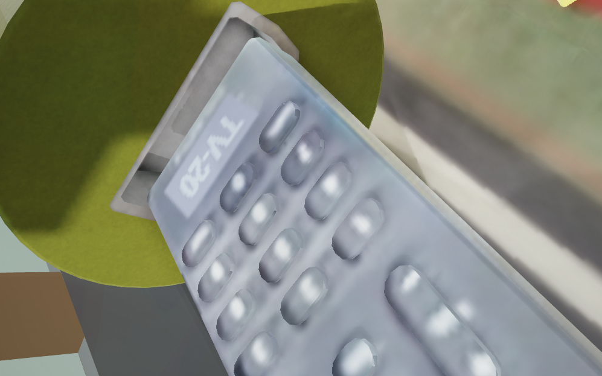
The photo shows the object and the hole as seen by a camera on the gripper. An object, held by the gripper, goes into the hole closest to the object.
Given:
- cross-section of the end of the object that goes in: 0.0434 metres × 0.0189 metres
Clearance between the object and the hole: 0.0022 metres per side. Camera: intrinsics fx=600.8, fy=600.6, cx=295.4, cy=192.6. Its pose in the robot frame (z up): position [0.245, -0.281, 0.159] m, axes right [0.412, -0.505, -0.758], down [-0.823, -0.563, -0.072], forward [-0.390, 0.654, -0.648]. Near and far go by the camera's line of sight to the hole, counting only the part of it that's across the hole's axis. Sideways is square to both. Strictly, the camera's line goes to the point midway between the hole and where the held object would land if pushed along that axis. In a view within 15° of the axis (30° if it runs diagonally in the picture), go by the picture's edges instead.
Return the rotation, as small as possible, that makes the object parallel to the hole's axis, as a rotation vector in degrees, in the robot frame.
[3, 0, 2]

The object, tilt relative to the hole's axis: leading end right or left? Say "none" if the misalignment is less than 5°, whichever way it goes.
none

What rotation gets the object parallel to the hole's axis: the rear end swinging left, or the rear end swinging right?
right

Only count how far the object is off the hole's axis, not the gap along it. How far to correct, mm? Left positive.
1.9 mm

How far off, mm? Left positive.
-1.9 mm

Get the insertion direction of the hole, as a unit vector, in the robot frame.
[0.00, 1.00, 0.00]

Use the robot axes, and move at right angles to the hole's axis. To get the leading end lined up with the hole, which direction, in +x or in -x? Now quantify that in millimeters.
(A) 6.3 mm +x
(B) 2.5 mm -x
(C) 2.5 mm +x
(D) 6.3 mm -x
B

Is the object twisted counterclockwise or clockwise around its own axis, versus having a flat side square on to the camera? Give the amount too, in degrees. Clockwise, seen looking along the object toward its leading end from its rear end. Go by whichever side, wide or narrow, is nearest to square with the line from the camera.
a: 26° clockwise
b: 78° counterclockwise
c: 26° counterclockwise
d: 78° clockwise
c

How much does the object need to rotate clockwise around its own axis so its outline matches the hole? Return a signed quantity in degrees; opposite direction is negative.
0

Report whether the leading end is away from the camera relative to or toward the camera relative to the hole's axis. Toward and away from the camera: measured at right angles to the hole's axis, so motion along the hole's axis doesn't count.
toward

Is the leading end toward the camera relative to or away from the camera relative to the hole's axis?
toward
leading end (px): [230, 134]
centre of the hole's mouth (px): [214, 128]
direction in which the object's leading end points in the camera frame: [-0.44, -0.59, 0.67]
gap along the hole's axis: 7.1 mm
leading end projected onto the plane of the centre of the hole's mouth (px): [216, 118]
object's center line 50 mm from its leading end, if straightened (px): [364, 287]
